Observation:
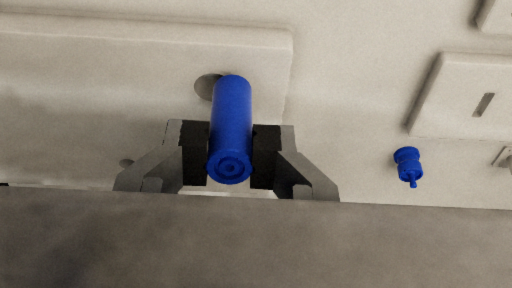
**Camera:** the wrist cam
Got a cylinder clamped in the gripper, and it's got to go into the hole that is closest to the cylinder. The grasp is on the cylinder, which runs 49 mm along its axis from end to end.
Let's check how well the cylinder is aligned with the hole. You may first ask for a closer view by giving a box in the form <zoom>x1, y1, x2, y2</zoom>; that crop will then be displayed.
<zoom>100, 30, 310, 240</zoom>
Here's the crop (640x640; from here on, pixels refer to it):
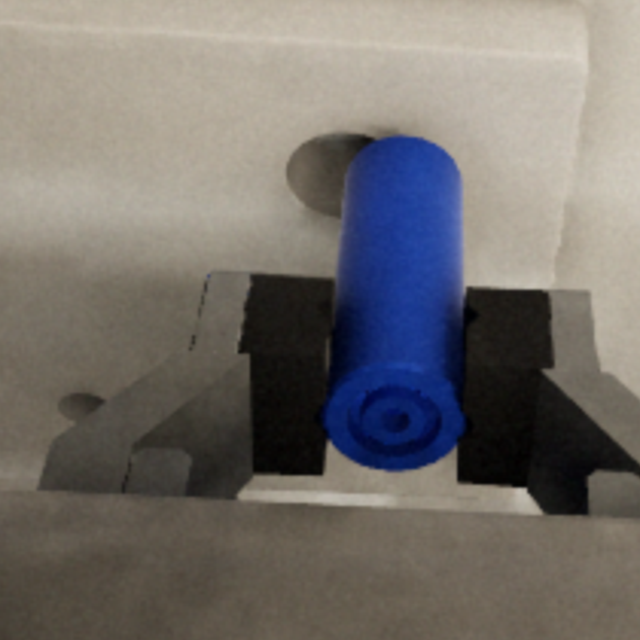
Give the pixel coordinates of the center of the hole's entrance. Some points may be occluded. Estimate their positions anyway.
[346, 177]
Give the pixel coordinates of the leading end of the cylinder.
[403, 185]
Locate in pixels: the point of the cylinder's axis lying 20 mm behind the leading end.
[400, 269]
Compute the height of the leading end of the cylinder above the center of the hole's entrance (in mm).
5
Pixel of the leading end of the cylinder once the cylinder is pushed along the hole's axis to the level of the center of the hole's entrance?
[405, 160]
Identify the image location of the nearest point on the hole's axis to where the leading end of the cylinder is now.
[344, 202]
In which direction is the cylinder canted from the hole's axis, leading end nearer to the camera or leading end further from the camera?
Further
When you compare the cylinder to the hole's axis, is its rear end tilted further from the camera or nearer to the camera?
Nearer
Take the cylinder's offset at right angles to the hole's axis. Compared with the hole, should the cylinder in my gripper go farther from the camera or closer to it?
It should go farther from the camera.
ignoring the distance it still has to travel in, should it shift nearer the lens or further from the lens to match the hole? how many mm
further from the lens, 4 mm
